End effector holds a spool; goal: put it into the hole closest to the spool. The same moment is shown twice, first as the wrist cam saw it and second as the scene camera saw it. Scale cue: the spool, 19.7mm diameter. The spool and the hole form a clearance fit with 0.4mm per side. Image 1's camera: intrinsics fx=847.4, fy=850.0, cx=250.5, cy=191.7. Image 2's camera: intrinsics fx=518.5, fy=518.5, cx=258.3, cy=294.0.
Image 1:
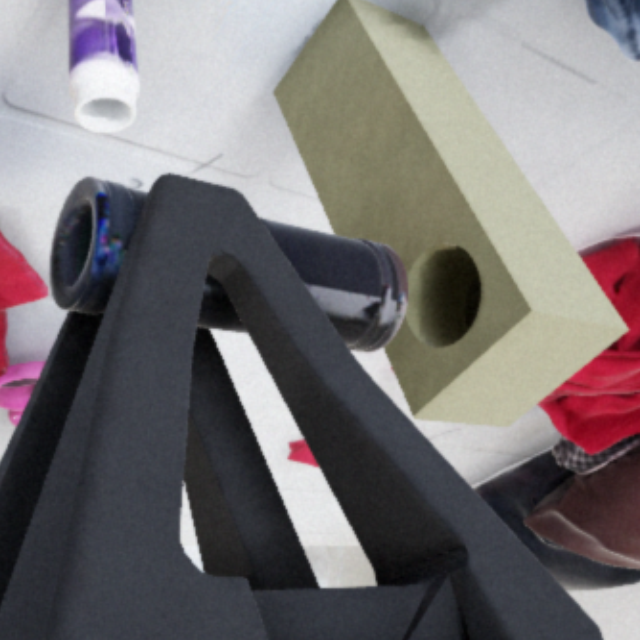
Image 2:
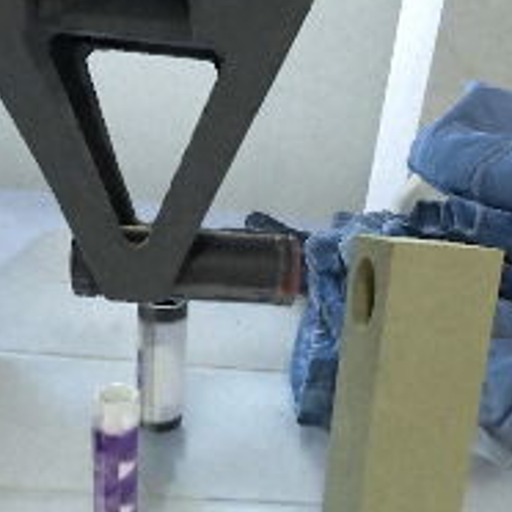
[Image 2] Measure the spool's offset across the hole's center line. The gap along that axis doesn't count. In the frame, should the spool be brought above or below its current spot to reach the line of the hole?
Below
